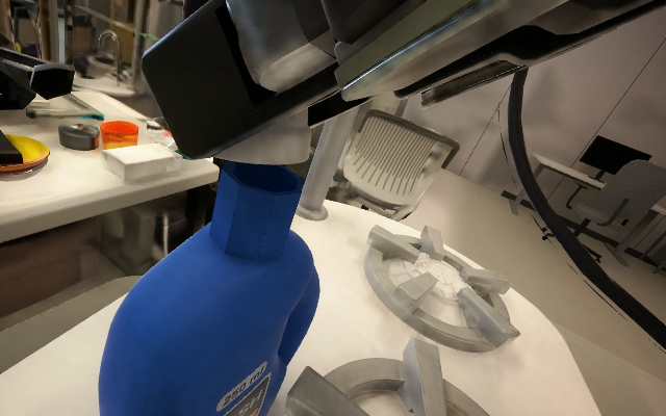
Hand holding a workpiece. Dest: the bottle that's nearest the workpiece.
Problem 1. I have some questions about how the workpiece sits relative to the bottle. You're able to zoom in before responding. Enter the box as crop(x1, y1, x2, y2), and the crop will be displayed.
crop(150, 40, 340, 230)
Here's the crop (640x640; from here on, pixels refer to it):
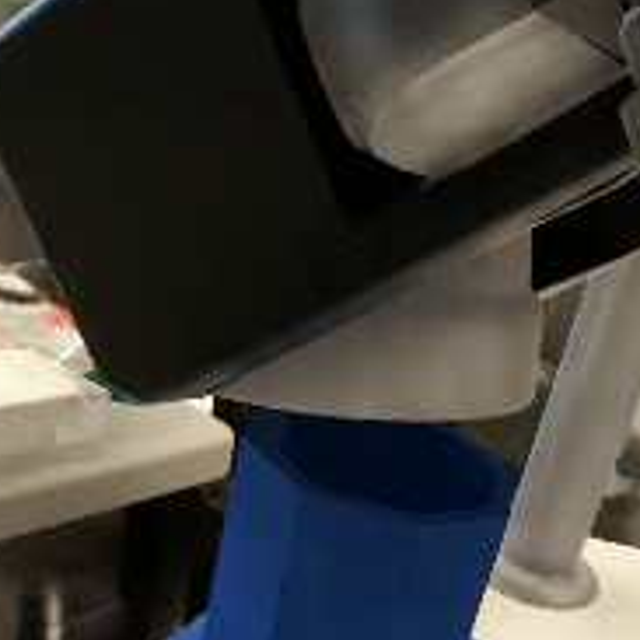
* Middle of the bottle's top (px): (389, 455)
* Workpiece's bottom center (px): (360, 383)
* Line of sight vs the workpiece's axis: 80°
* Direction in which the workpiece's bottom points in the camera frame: [-0.12, 0.94, 0.32]
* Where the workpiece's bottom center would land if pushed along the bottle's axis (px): (350, 425)
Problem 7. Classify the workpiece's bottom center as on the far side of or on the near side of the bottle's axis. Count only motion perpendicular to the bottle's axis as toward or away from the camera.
Far side
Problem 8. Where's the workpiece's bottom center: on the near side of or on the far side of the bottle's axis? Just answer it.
Far side
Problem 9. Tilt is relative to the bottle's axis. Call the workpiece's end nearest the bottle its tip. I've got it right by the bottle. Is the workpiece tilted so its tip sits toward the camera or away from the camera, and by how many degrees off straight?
Tip toward the camera, 9°
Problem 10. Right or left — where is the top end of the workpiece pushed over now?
It is pushed over to the left.
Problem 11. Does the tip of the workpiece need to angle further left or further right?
Further left
